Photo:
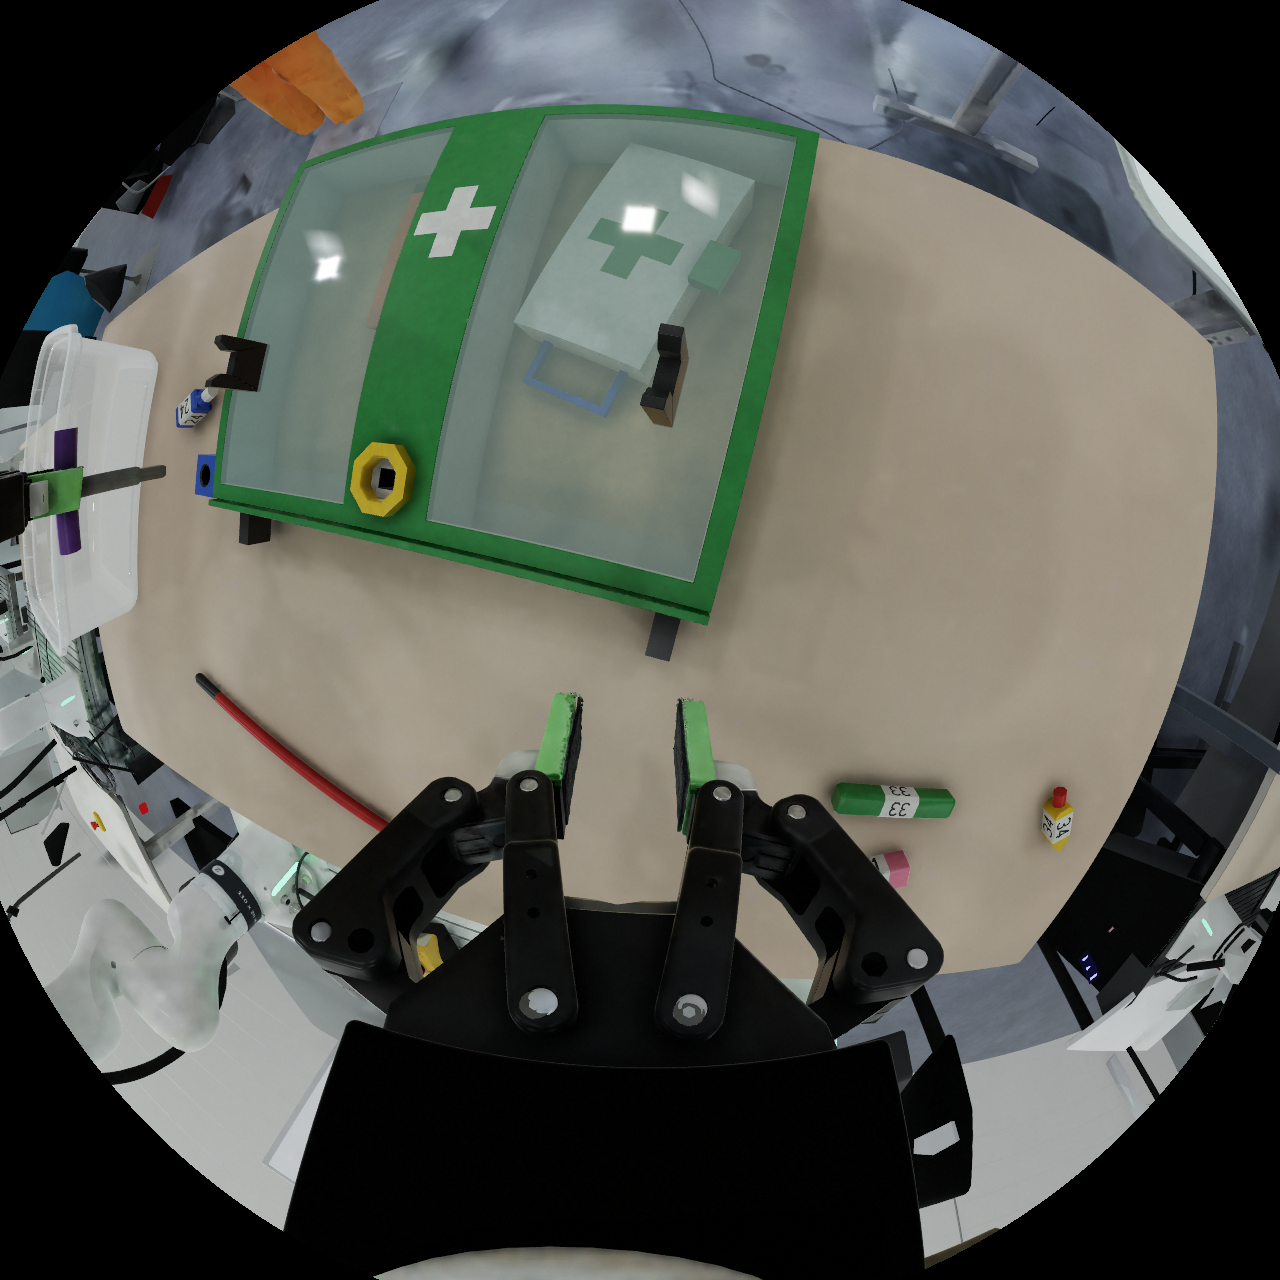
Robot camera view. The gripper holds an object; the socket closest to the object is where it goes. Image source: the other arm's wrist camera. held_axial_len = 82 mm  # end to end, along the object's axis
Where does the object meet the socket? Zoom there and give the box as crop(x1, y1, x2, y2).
crop(120, 410, 240, 530)
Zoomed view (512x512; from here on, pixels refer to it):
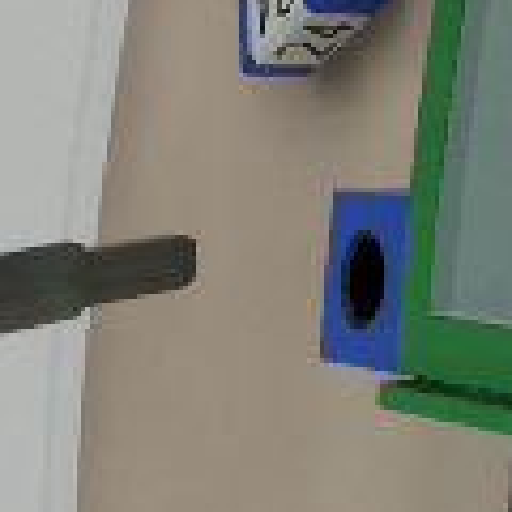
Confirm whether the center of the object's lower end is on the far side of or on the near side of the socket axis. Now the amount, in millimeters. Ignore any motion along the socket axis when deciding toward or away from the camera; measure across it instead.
0 mm
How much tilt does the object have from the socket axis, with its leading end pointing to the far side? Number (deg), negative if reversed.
-1
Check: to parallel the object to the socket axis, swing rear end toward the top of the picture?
yes
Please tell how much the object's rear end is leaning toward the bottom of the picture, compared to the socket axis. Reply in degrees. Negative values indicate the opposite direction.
4
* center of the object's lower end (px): (189, 258)
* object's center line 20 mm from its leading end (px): (81, 277)
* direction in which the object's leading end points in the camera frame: [0.16, -0.35, 0.92]
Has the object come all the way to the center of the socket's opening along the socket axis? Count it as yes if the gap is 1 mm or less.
no
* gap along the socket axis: 35 mm
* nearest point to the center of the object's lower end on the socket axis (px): (187, 294)
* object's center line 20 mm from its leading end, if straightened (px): (82, 267)
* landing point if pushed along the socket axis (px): (364, 246)
